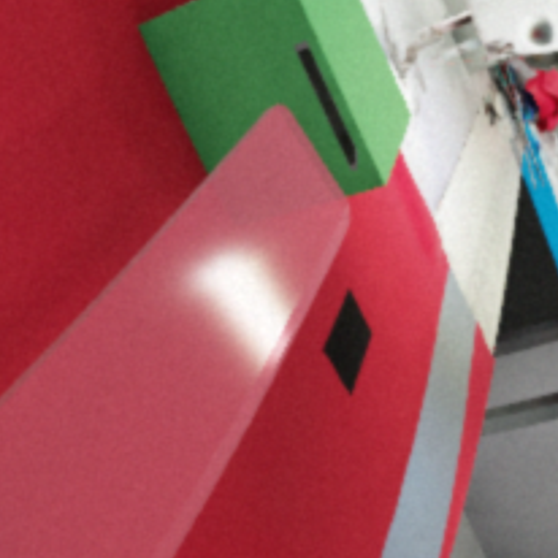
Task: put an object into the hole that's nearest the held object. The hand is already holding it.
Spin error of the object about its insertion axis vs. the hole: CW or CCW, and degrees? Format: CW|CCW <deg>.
CCW 6
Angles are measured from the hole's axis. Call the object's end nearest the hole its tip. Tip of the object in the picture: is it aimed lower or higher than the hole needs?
higher
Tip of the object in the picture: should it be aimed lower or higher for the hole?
lower
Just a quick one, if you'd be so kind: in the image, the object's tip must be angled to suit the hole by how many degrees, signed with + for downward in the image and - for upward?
+5°
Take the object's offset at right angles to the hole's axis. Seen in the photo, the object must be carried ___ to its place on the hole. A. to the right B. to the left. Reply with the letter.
B
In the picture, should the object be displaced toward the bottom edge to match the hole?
No
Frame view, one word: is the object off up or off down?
down
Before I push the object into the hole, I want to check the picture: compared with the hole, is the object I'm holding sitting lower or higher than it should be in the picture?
lower
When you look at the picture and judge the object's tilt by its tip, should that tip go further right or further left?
The tip should go further left.
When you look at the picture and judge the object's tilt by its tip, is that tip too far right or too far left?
The tip is too far right.
